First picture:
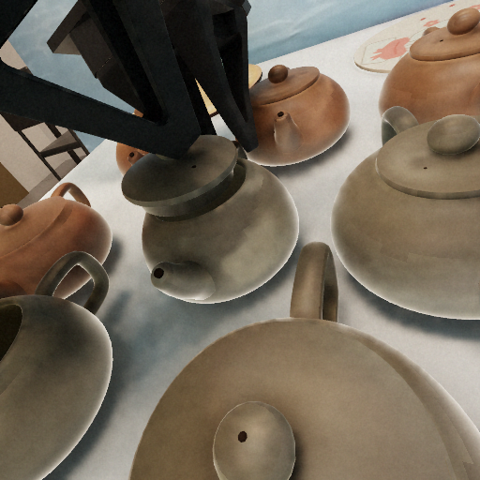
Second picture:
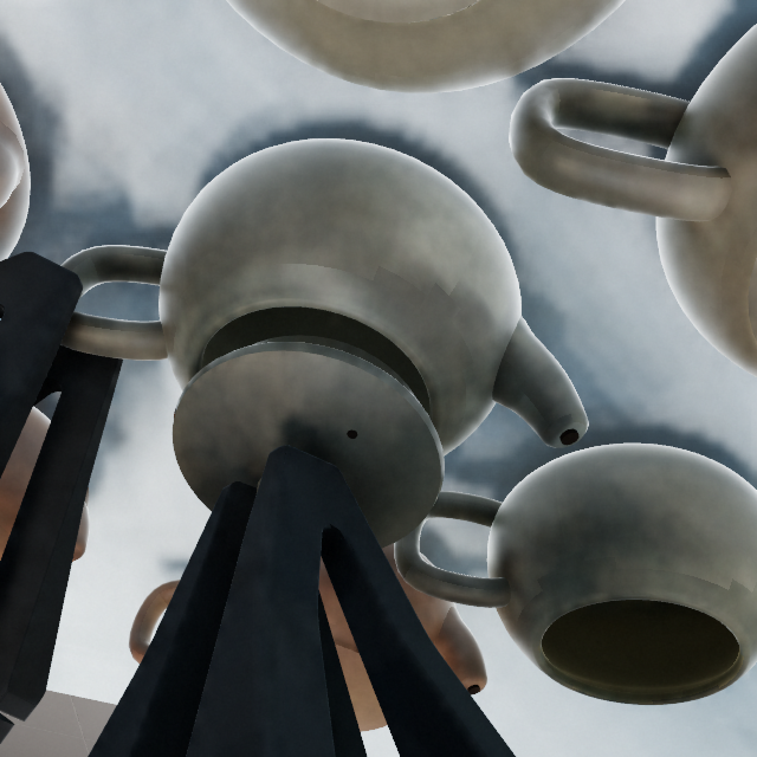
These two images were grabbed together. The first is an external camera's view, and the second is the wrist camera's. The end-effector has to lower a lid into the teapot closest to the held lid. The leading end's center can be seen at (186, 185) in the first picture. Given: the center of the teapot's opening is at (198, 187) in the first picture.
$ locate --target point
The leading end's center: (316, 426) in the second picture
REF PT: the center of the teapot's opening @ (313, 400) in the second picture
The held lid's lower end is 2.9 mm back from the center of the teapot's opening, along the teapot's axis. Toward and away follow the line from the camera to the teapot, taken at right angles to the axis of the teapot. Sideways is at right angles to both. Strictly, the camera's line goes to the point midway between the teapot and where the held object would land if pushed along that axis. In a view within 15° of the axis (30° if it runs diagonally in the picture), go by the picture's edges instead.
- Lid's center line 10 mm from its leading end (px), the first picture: (178, 166)
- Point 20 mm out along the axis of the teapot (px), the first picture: (177, 147)
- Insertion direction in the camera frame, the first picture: [0.34, 0.71, 0.62]
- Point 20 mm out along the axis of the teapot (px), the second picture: (288, 478)
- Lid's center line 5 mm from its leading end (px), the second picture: (311, 442)
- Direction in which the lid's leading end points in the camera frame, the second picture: [0.15, -0.59, 0.79]
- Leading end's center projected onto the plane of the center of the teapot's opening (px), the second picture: (319, 415)
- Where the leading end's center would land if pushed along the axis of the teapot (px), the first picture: (189, 190)
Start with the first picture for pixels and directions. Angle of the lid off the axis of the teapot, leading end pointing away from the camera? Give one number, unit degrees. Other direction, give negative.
3.6
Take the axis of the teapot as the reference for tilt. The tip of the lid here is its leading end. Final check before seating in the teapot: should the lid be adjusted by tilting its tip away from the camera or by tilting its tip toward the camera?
It should be adjusted by tilting its tip 3.6° toward the camera.
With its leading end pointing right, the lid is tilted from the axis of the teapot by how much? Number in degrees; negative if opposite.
-5.0
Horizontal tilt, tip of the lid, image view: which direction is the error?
Left
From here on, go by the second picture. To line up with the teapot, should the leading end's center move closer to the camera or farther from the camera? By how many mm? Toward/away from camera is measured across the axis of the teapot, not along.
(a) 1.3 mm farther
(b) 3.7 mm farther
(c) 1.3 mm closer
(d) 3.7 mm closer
d
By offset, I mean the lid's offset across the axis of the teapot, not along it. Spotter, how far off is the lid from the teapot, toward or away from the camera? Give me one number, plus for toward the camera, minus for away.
-3.7 mm
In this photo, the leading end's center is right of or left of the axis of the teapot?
Right
